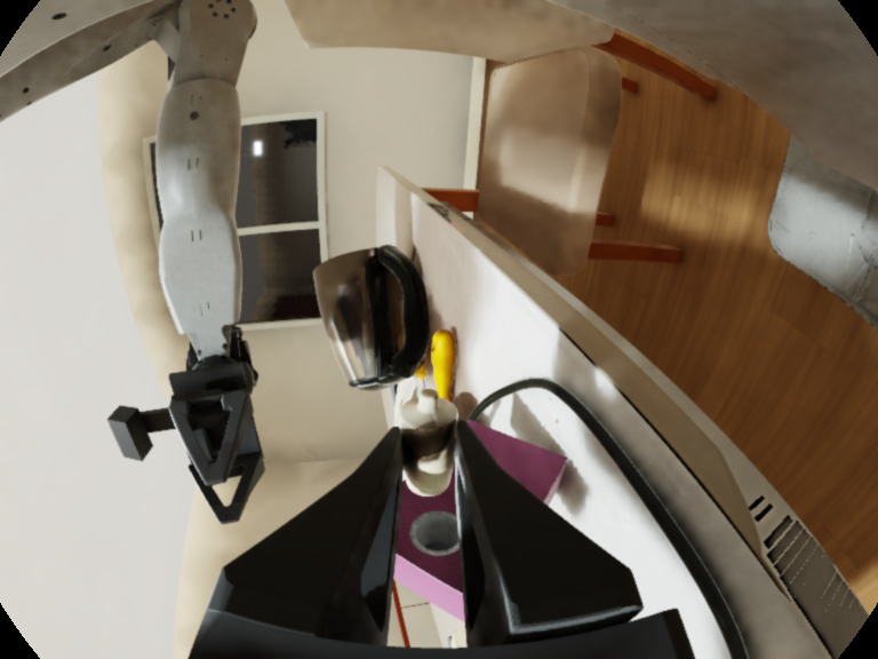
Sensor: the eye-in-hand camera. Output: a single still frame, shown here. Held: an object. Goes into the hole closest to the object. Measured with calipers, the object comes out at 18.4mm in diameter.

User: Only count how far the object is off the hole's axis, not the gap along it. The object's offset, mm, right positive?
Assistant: -4.6 mm
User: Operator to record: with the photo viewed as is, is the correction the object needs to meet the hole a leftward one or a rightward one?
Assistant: Rightward
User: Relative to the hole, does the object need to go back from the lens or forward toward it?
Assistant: Forward toward the lens, 1.7 mm.
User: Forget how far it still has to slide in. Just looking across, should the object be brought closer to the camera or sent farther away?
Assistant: closer
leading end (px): (427, 481)
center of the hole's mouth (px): (438, 532)
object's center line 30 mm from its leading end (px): (428, 416)
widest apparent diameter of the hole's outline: 47 px
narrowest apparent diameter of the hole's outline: 36 px
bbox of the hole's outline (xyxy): [414, 514, 461, 551]
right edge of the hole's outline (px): (461, 532)
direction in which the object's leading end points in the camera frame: [-0.03, 0.92, 0.39]
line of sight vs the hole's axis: 34°
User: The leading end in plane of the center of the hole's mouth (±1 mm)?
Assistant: no
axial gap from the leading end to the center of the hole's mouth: 30.4 mm
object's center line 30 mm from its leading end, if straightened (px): (428, 416)
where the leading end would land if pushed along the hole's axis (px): (427, 528)
